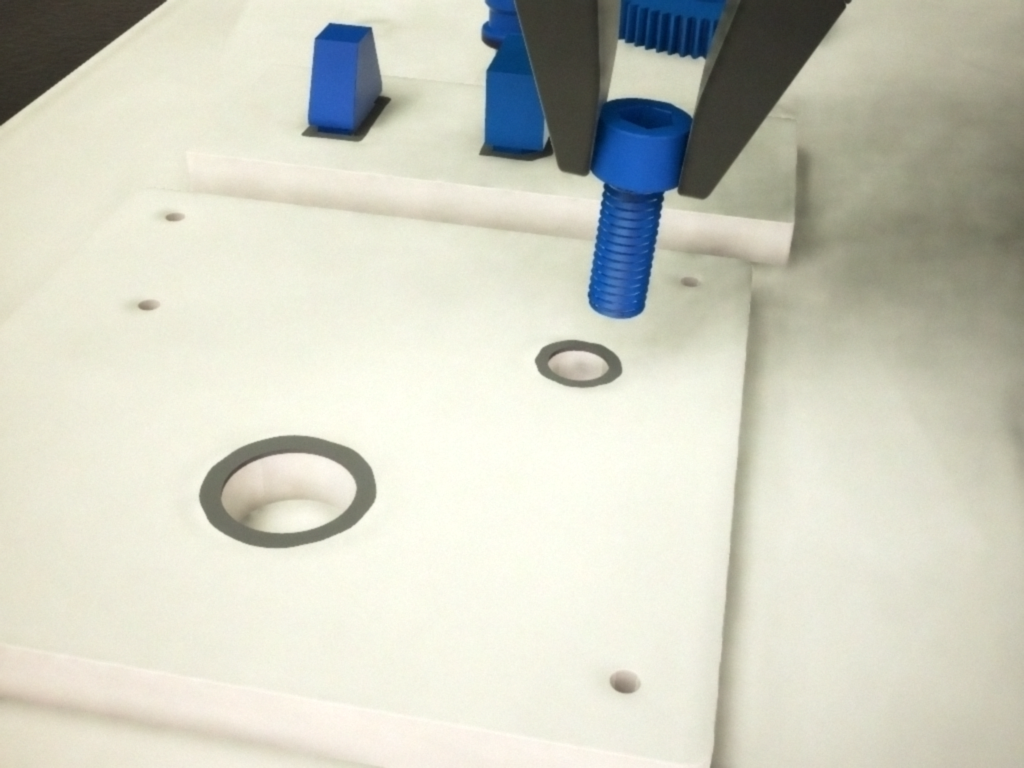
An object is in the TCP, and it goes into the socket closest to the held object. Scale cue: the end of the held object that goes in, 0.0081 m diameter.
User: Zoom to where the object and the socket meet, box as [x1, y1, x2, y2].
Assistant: [400, 170, 790, 560]
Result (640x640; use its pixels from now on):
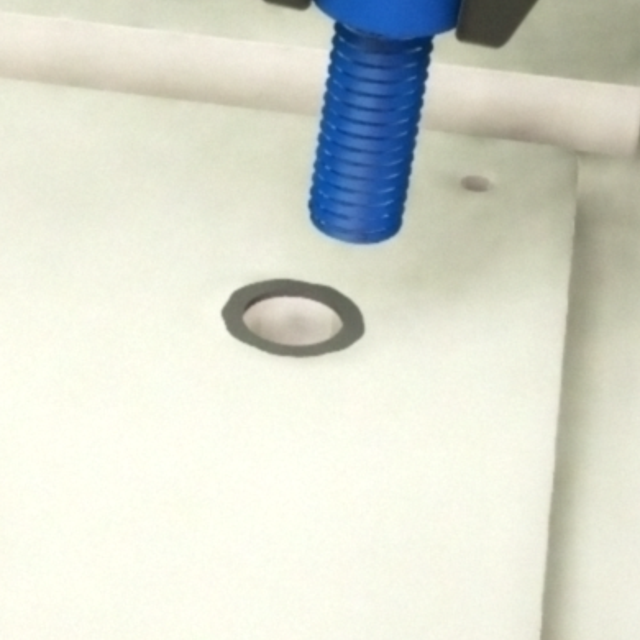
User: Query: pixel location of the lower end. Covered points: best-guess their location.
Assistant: [354, 219]
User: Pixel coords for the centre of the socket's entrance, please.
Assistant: [292, 317]
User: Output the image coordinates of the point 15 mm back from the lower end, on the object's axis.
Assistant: [379, 61]
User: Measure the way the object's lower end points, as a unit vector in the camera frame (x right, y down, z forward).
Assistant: [-0.09, 0.82, 0.56]
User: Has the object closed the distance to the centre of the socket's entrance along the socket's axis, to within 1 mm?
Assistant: no
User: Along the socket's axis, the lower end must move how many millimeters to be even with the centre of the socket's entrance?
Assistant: 13 mm
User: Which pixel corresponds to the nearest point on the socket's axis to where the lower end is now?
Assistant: [302, 192]
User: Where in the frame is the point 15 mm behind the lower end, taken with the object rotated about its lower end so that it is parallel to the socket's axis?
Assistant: [369, 60]
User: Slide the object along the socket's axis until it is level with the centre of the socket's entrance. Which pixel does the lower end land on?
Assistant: [342, 344]
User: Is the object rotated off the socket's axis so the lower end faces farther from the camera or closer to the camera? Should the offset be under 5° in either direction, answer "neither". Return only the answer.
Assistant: neither
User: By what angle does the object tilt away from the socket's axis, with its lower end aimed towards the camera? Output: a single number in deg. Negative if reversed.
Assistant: 0
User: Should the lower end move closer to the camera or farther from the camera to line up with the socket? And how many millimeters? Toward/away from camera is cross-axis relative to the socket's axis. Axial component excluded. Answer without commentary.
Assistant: farther, 4 mm
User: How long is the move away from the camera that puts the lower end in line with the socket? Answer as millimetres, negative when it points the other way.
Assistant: 4
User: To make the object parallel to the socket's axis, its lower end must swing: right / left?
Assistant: right
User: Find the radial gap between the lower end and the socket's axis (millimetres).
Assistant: 6 mm
